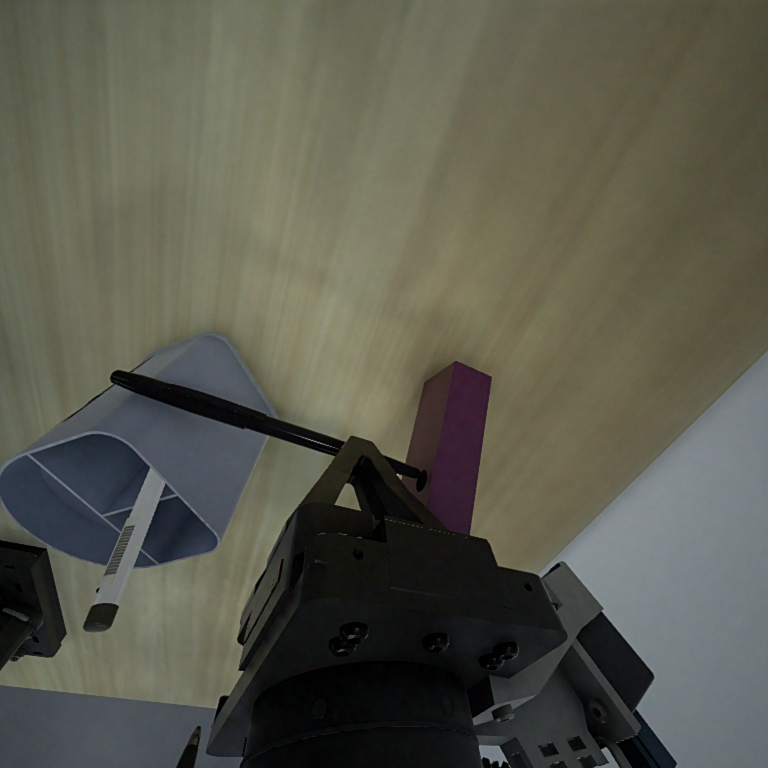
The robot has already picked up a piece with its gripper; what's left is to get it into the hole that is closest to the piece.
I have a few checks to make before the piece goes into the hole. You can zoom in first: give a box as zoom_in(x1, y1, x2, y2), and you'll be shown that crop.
zoom_in(370, 430, 470, 530)
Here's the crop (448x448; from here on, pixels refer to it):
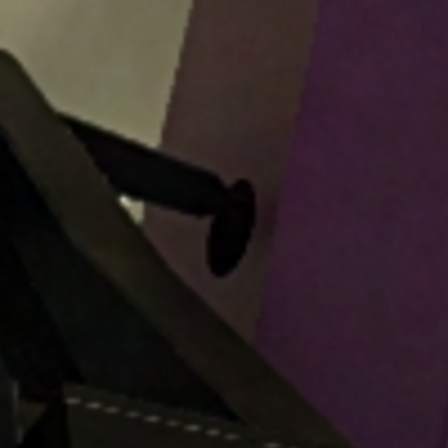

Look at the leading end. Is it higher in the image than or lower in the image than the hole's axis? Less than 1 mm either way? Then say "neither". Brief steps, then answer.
Leading end at [221, 199], hole at [230, 227]
Gap along the axis ≈ 1.5 mm
Pushed straight in, it lands at [232, 203]
Its miss has a component of 23.9 px toward the top of the picture
Scale that way ≈ 8.54 px/mm
Offset = 23.9 / 8.54 = 2.8 mm
Final answer: higher

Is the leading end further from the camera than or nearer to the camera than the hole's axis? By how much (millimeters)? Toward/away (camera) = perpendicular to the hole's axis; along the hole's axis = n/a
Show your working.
Leading end at [221, 199], hole at [230, 227]
Gap along the axis ≈ 1.5 mm
Pushed straight in, it lands at [232, 203]
Its miss has a component of 5.4 px further from the camera
Scale that way ≈ 3.52 px/mm
Offset = 5.4 / 3.52 = 1.5 mm
Final answer: further, 1.5 mm

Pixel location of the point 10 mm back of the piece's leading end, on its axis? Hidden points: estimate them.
[147, 175]

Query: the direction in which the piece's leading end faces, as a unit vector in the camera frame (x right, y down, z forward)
[0.91, 0.35, 0.23]

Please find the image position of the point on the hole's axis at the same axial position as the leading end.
[219, 224]

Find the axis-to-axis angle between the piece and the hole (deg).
1°

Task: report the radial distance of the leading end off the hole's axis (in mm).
3.2 mm
